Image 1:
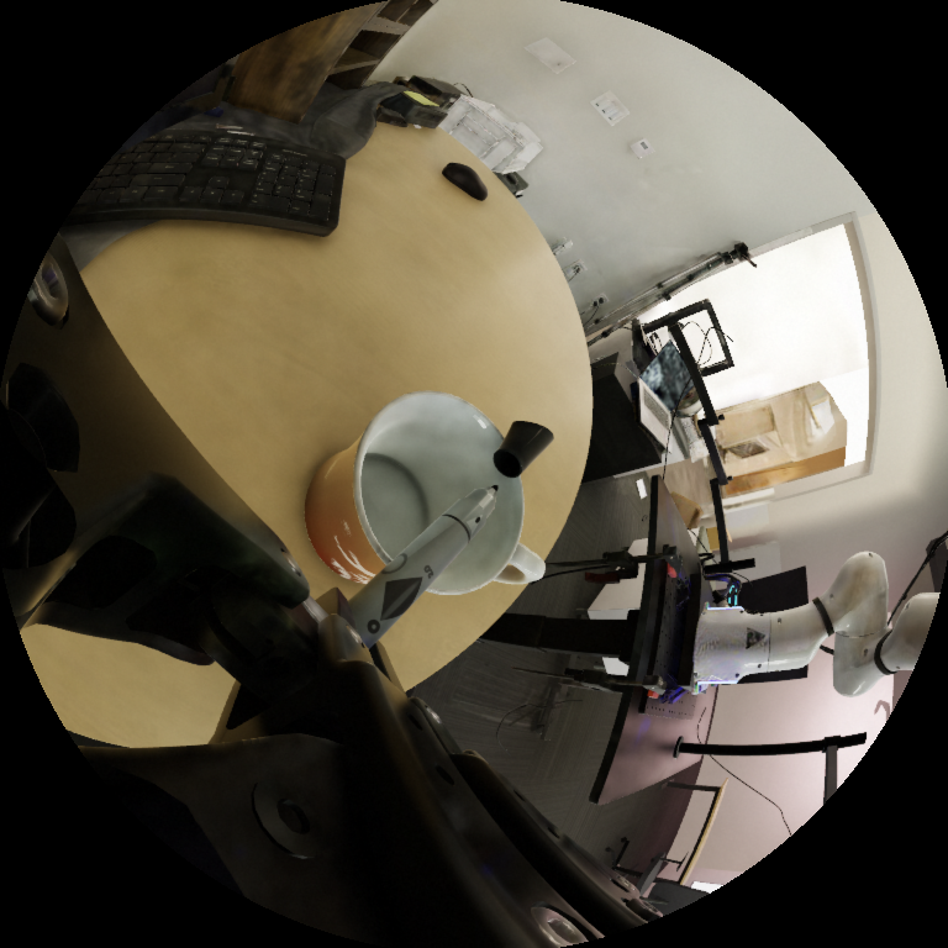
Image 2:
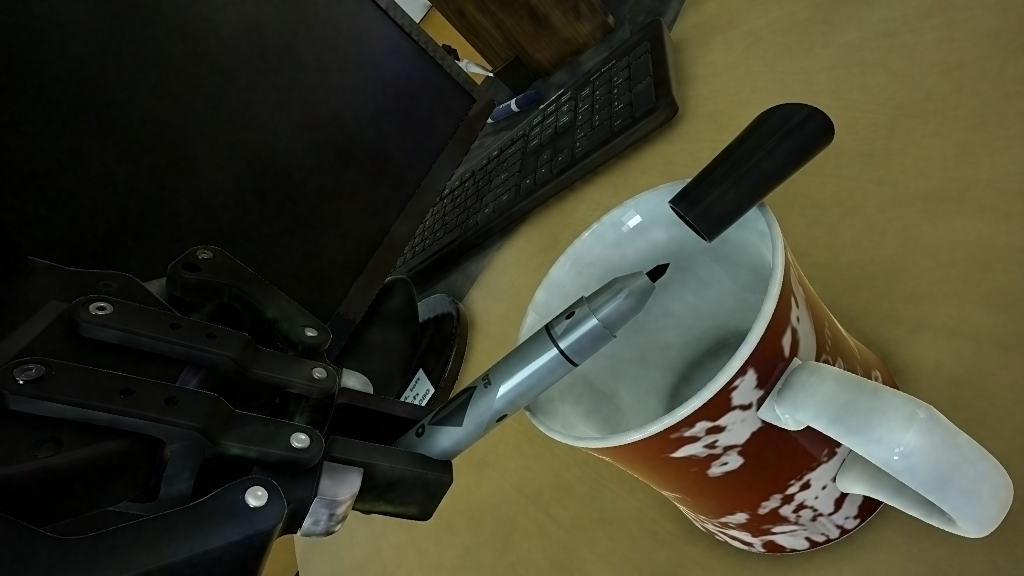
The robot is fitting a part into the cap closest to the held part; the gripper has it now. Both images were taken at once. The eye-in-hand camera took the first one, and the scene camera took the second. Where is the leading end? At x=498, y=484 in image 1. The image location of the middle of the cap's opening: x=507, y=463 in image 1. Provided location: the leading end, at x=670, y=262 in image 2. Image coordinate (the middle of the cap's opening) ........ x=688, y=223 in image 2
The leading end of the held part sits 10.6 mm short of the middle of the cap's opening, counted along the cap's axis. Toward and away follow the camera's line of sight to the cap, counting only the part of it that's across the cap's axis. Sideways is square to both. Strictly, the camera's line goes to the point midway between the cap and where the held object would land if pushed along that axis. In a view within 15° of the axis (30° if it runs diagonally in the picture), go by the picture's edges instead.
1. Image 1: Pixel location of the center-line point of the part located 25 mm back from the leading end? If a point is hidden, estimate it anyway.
x=469, y=514
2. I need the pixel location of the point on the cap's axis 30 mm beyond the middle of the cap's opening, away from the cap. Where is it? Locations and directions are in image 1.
x=471, y=499
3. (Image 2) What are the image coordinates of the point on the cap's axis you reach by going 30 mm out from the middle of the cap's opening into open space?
x=607, y=298
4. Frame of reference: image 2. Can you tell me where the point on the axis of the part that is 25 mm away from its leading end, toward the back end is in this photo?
x=596, y=318
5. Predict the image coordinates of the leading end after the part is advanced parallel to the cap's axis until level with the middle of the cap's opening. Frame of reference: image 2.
x=701, y=234
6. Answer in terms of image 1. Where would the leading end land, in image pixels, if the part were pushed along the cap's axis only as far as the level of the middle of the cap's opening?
x=509, y=473
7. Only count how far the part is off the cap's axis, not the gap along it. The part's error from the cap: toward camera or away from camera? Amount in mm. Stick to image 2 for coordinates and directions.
Toward camera, 3 mm.
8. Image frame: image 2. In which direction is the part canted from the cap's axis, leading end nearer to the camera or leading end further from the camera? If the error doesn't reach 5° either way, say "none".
none
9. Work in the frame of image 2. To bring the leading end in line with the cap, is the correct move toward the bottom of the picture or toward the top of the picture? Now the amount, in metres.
0.004 m up
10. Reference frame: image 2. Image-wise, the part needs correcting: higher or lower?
Higher
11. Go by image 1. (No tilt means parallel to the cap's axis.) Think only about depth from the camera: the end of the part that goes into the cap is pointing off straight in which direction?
Away from the camera
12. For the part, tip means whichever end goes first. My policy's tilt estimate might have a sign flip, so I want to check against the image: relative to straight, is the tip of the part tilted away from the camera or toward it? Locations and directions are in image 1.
The tip is tilted away from the camera.
